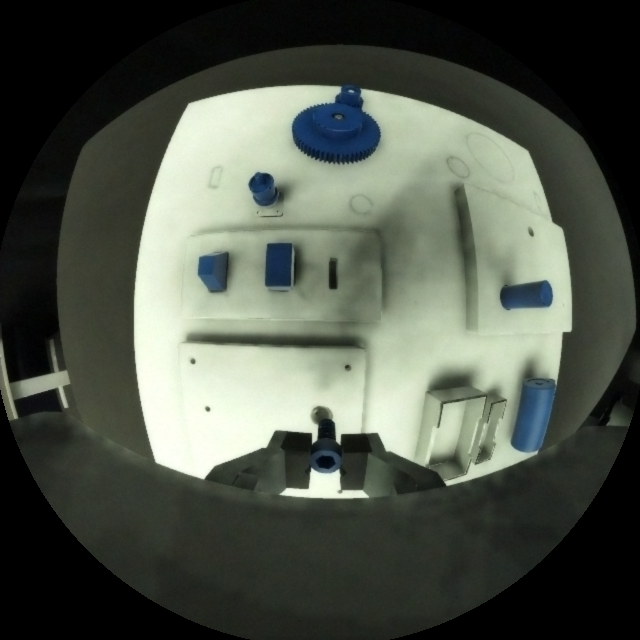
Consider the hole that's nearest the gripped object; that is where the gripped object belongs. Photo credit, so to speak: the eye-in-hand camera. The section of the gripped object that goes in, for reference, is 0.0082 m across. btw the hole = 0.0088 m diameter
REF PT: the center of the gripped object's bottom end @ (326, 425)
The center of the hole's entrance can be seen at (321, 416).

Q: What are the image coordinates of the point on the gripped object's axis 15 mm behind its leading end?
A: (326, 442)

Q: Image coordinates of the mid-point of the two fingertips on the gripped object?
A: (326, 446)

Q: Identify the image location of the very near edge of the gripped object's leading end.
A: (326, 418)

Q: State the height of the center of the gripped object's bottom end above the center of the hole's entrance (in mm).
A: 19.1

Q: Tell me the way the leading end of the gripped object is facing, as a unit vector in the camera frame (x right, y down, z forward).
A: [0.05, -0.08, 1.00]

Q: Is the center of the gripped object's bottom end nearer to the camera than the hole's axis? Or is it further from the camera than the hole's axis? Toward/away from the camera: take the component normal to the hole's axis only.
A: Nearer

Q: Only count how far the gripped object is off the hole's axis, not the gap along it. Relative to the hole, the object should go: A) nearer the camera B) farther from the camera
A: B

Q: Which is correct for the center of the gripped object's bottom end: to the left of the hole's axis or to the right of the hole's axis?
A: Right

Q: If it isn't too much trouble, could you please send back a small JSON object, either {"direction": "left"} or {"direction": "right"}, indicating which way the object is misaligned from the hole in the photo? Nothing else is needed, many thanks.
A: {"direction": "right"}

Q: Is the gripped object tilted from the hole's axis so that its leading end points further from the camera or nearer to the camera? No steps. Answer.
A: Nearer

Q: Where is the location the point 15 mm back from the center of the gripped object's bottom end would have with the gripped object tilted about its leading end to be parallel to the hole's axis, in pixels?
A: (328, 441)

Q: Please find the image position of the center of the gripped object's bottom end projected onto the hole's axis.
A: (323, 432)
